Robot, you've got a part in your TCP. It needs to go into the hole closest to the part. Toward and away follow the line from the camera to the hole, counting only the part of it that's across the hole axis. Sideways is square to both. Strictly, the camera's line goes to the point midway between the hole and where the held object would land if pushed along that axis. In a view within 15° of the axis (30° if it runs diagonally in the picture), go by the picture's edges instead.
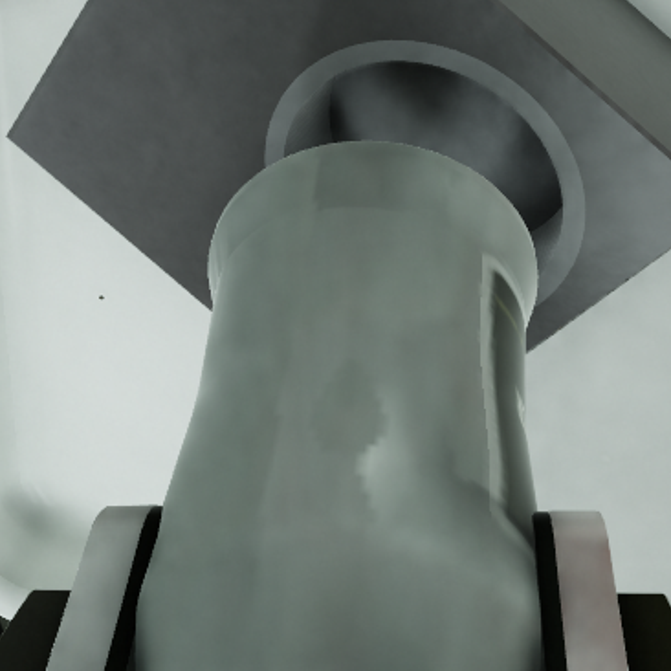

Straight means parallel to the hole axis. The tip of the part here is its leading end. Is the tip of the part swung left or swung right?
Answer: It's swung left.
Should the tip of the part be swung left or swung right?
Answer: It should be swung right.
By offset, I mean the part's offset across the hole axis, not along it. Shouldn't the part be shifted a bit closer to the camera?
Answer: No
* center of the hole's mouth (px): x=416, y=194
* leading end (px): x=373, y=268
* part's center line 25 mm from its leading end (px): x=360, y=421
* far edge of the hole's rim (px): x=362, y=288
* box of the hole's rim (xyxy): [283, 61, 562, 312]
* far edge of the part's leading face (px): x=317, y=369
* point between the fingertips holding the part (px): x=352, y=534
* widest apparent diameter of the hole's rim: 293 px
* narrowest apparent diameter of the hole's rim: 235 px
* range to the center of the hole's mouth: 14.6 cm
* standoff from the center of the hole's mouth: 20.6 mm
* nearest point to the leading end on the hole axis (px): x=372, y=272
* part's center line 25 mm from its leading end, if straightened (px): x=299, y=398
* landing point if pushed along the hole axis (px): x=418, y=190
